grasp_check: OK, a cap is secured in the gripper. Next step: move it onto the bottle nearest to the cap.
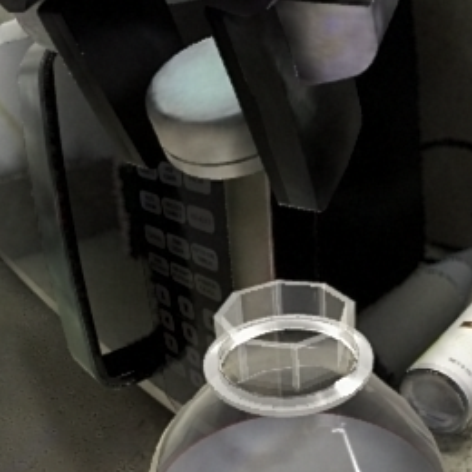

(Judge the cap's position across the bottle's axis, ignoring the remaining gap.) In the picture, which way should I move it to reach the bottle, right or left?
right

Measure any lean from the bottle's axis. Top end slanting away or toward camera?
toward

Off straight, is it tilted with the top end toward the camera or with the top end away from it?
Top toward

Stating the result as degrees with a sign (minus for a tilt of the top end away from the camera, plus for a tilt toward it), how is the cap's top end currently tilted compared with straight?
+30°

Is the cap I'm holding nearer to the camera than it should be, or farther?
It's farther than it should be.

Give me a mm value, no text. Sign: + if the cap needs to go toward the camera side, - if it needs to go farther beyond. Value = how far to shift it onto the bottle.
17.1

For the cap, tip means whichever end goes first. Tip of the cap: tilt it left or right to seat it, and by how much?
Left by 12°

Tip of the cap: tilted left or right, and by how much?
Right by 12°

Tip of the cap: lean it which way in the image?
Left
